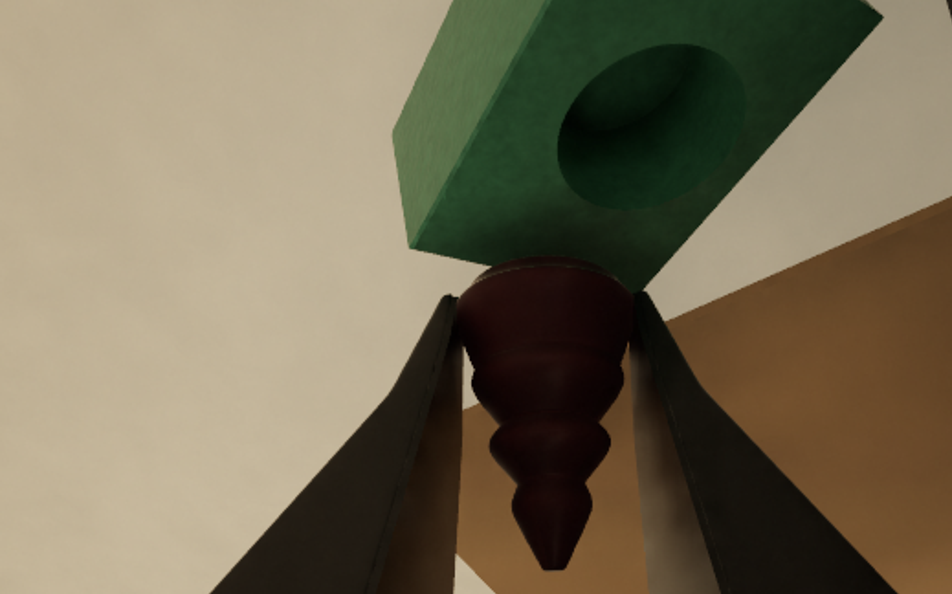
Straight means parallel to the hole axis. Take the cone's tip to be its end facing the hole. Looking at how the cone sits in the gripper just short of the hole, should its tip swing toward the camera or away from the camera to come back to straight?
Its tip should swing 8° away from the camera.

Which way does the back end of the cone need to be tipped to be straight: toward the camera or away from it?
The back end needs to be tipped toward the camera.

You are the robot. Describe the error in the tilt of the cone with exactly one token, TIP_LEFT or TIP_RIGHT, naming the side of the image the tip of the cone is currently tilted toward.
TIP_RIGHT

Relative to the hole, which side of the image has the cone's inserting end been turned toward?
Right

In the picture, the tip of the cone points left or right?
right

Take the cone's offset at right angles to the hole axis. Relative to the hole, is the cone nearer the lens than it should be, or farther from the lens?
Farther

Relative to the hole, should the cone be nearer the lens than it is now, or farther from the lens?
Nearer

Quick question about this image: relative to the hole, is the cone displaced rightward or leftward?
It's displaced leftward.
